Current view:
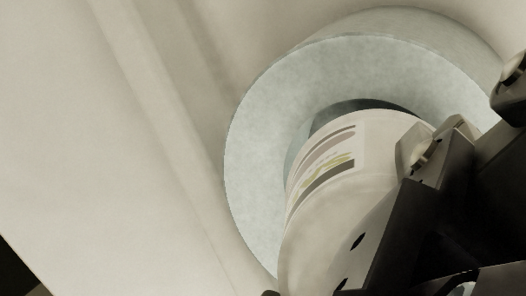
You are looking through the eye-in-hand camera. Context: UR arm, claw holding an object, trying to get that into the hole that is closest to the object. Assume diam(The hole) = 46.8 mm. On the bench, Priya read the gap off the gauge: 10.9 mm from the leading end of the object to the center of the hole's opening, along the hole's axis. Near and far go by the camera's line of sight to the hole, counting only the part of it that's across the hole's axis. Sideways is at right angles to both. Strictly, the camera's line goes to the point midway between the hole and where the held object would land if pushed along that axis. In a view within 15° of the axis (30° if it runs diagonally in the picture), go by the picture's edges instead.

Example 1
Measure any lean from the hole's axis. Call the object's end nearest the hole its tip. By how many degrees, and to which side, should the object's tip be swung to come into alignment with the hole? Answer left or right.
8 degrees, right

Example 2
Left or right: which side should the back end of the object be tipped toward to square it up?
Left

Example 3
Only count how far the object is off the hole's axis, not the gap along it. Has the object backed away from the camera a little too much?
No

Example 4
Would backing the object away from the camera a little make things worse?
No

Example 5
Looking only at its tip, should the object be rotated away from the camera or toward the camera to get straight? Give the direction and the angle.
Toward the camera, 10°
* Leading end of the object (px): [377, 197]
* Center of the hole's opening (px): [368, 183]
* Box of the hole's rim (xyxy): [283, 98, 456, 264]
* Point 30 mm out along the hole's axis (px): [341, 230]
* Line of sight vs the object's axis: 17 deg
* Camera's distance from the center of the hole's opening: 21.7 cm
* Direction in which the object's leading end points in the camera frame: [-0.08, -0.17, 0.98]
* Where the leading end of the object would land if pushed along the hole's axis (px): [385, 182]
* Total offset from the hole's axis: 4.7 mm
